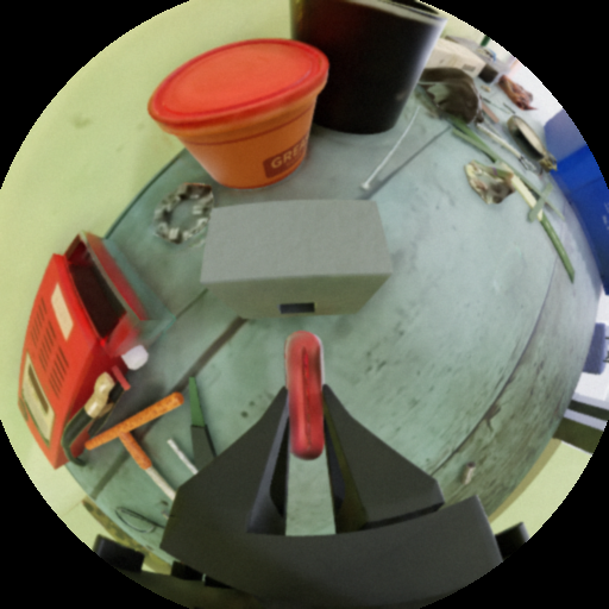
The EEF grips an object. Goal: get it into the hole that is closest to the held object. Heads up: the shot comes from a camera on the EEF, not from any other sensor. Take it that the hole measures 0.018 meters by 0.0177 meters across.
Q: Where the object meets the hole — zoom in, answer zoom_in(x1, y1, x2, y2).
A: zoom_in(190, 270, 390, 470)
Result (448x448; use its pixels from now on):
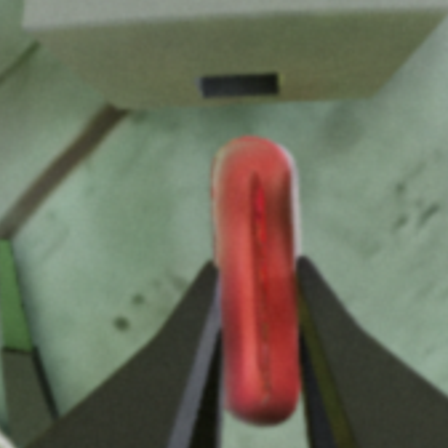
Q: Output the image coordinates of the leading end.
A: [254, 138]
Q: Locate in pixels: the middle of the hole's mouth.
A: [239, 86]
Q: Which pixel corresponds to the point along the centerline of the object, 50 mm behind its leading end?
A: [263, 355]
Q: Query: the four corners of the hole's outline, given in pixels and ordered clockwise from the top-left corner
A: [192, 77], [283, 72], [279, 94], [201, 98]
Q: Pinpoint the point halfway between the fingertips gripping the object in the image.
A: [258, 277]
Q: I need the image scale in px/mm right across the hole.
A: 4.7
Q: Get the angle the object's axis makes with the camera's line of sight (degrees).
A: 86°
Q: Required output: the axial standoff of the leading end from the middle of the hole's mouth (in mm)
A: 10.1 mm
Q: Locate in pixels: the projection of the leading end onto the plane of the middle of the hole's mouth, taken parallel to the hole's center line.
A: [252, 94]
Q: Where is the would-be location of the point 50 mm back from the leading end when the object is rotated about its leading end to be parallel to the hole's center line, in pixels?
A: [265, 360]
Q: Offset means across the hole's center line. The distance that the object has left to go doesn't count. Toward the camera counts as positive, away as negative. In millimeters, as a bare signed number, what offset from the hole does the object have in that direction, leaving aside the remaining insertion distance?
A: -7.6
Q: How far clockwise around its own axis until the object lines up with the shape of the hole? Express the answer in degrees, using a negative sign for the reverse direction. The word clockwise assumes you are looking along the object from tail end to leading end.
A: 10
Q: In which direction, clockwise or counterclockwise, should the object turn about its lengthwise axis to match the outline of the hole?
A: clockwise
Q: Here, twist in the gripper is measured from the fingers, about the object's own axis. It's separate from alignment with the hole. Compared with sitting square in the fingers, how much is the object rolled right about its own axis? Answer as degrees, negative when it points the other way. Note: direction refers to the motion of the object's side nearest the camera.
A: -9
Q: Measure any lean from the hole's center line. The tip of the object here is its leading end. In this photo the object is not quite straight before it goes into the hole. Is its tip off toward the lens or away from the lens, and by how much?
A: Toward the lens, 5°
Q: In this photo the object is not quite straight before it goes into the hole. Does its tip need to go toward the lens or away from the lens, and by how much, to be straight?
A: Away from the lens, 5°
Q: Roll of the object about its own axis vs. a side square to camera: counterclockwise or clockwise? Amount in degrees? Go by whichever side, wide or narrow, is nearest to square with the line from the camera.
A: counterclockwise, 10°
